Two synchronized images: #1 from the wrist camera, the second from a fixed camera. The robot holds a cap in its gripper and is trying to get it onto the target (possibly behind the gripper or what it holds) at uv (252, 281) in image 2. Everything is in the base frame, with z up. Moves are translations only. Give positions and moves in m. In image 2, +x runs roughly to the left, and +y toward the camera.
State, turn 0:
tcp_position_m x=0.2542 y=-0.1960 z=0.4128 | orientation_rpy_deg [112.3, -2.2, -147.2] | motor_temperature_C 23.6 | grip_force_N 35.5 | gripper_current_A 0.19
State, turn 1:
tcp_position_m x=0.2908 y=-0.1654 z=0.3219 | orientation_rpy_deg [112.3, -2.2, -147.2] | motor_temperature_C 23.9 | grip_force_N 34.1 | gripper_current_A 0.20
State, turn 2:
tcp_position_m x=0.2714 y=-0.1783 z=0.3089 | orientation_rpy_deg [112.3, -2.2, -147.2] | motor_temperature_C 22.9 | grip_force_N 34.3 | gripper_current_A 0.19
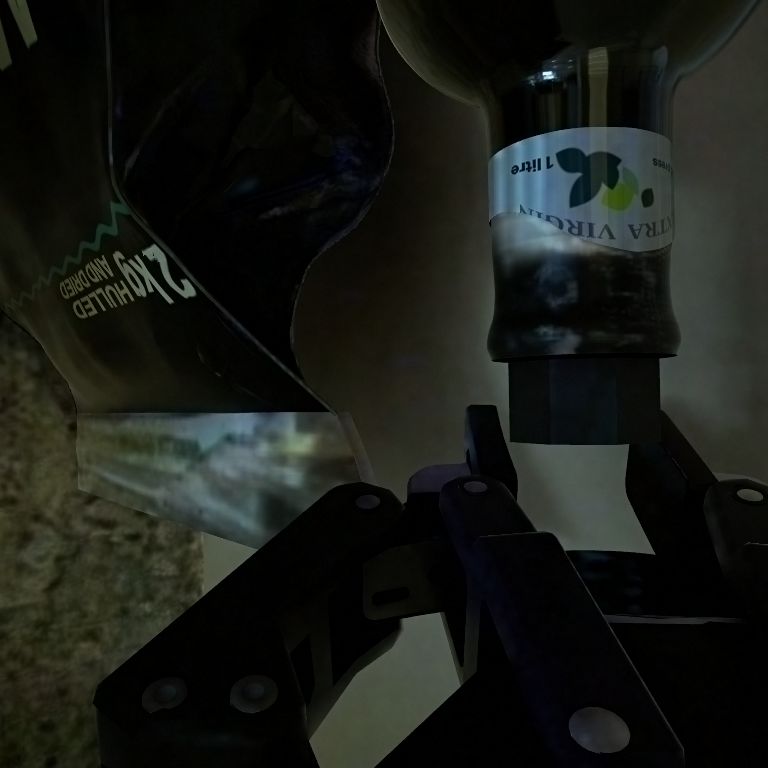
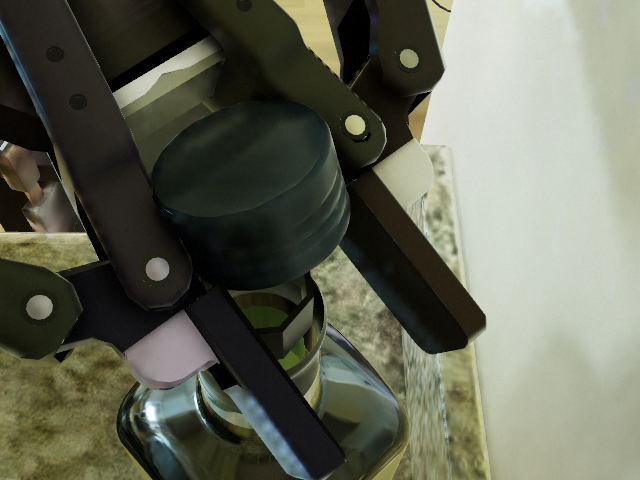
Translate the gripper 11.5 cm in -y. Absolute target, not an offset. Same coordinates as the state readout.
x=0.2714 y=-0.2933 z=0.3089
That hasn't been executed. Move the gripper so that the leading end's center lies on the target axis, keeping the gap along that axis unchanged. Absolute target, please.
x=0.2748 y=-0.1793 z=0.3089
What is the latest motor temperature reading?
22.9 C
